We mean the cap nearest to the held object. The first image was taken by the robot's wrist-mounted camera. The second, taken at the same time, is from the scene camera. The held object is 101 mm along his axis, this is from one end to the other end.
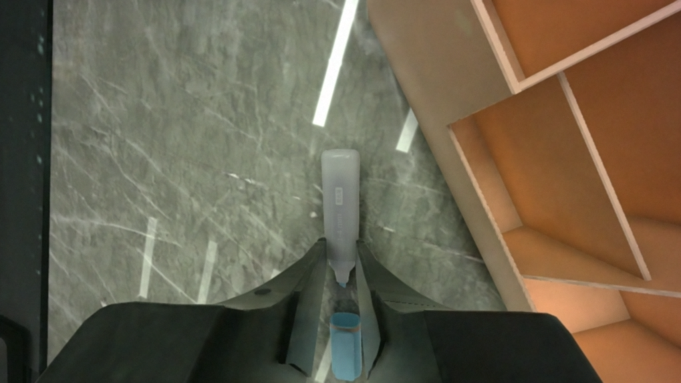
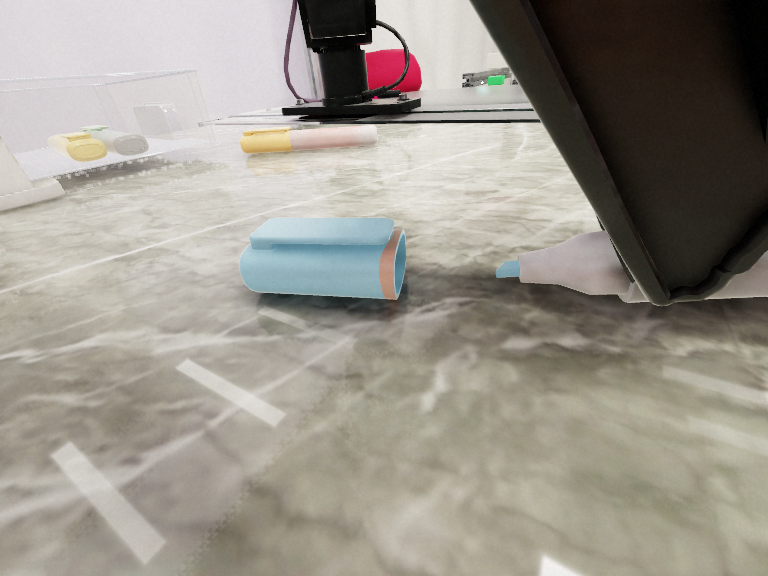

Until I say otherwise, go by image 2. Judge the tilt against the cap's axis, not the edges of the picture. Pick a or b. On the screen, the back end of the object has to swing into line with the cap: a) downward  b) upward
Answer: a
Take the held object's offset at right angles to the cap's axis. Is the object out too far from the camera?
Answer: Yes
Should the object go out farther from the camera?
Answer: No
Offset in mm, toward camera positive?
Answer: -1.6 mm
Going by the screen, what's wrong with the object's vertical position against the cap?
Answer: It's low
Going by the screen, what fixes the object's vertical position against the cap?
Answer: Bring it higher
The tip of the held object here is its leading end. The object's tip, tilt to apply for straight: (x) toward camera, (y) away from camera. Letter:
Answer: x
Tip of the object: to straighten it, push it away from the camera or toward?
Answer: Toward
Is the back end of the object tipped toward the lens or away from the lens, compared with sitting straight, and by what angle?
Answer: Toward the lens, 7°
